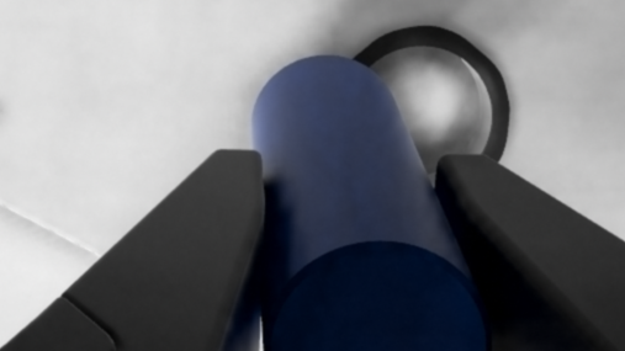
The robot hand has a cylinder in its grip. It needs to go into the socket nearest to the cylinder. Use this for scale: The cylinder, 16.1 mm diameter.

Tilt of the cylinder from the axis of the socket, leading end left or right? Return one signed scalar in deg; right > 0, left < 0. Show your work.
Leading end at (324, 124)
30 mm back along its center line: (351, 236)
If it were straight, that would be at (357, 189)
The difference has a component of 4.9 px left
At about 11.7 px/mm, that's 4.9 / 11.7 = 0.4 mm
Its tail end leans asin(0.4 / 30) = 1° that way, so its leading end points right
Answer: 1
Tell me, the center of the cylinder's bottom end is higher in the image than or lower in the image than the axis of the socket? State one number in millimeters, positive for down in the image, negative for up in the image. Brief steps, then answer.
Leading end at (324, 124), socket at (420, 118)
Gap along the axis ≈ 8.7 mm
Pushed straight in, it lands at (317, 111)
Its miss has a component of 7.8 px up in the image
Scale that way ≈ 8.47 px/mm
Offset = 7.8 / 8.47 = 0.9 mm
Answer: -0.9
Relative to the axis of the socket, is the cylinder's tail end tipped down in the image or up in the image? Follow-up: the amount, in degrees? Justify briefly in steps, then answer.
Leading end at (324, 124)
30 mm back along its center line: (351, 236)
If it were straight, that would be at (357, 189)
The difference has a component of 48.3 px down in the image
At about 11.46 px/mm, that's 48.3 / 11.46 = 4.2 mm
Its tail end leans asin(4.2 / 30) = 8° that way, so its leading end points up in the image
Answer: 8° down
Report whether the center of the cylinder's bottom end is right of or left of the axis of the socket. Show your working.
Leading end at (324, 124), socket at (420, 118)
Gap along the axis ≈ 8.7 mm
Pushed straight in, it lands at (317, 111)
Its miss has a component of 102.6 px left
Scale that way ≈ 8.57 px/mm
Offset = 102.6 / 8.57 = 12.0 mm
Answer: Left
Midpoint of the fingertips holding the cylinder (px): (328, 206)
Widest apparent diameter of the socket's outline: 147 px
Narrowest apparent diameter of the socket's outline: 142 px
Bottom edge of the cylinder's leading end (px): (323, 194)
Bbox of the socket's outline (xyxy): [347, 46, 493, 191]
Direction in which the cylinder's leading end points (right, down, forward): [0.01, -0.24, 0.97]
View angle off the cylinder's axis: 19°
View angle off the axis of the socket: 14°
